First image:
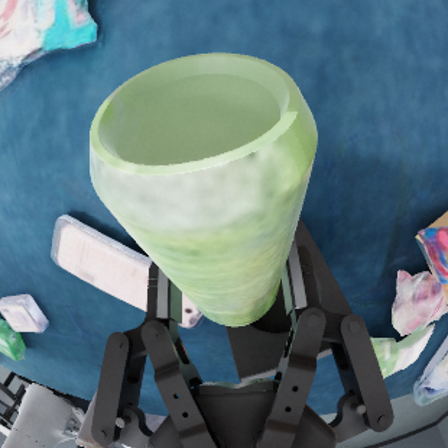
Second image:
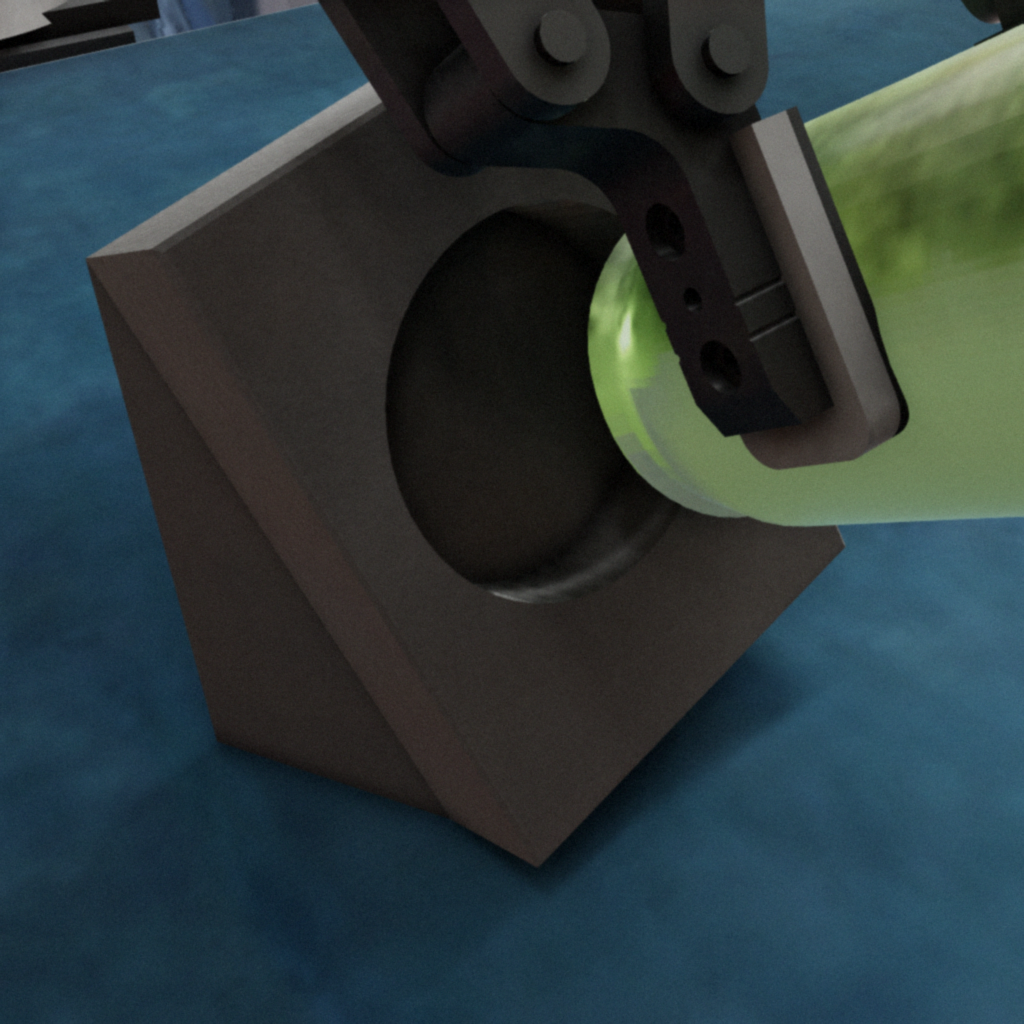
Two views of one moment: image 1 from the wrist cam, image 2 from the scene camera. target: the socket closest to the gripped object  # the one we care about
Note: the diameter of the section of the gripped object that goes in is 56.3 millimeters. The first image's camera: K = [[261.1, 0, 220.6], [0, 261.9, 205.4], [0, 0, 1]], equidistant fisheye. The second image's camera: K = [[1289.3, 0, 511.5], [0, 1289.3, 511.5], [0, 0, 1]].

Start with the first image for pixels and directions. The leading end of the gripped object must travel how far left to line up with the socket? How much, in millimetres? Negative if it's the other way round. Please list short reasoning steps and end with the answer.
Leading end at (236, 289), socket at (278, 291)
Gap along the axis ≈ 7.1 mm
Pushed straight in, it lands at (237, 293)
Its miss has a component of 40.7 px left
Scale that way ≈ 1.41 px/mm
Offset = 40.7 / 1.41 = 28.9 mm
Final answer: -28.9
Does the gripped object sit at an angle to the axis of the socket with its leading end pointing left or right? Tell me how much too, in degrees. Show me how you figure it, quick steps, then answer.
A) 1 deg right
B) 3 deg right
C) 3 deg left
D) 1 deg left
Leading end at (236, 289)
50 mm back along its center line: (229, 263)
If it were straight, that would be at (222, 248)
The difference has a component of 5.7 px right
At about 1.87 px/mm, that's 5.7 / 1.87 = 3.0 mm
Its tail end leans asin(3.0 / 50) = 3° that way, so its leading end points left
Final answer: C
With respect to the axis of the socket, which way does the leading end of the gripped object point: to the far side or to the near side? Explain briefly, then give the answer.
If it were straight, the gripped object would be seen about 28° from end-on
It's seen about 17° from end-on
Its tail end leans 28 - 17 = 11° to the near side, so its leading end points to the far side
Final answer: far side
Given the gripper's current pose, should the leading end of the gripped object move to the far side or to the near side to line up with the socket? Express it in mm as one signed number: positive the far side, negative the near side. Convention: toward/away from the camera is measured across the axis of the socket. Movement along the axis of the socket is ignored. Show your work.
The first image: leading end at (236, 289), socket at (278, 291)
The second image: leading end at (727, 353), socket at (560, 405)
Let g be the gap along the axis, d the offset away from the first image's camera, and s the offset to the right in the first image
s ≈ -28.8 mm
In the first image it looks 2.7 mm out along the axis: 0.44 g + 0.89 d + 0.16 s = 2.7
In the second image it looks -10.3 mm across the axis (down is positive): 0.87 d + 0.5 s = -10.3
Solving: g = 7.1 mm, d = 4.7 mm
Final answer: -4.7
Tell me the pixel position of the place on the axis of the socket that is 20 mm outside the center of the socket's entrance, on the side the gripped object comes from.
(277, 278)
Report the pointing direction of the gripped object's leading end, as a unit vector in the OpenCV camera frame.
[0.12, 0.56, 0.82]
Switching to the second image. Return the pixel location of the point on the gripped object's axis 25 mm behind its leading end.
(833, 329)
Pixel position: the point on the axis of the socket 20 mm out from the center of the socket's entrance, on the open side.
(648, 412)
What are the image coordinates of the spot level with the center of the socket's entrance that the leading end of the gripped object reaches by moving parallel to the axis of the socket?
(696, 353)
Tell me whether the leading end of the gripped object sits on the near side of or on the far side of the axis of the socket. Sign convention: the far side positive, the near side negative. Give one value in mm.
+27.7
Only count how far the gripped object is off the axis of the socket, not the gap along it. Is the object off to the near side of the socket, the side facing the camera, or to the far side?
far
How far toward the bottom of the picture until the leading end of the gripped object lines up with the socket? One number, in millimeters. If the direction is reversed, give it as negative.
+9.2
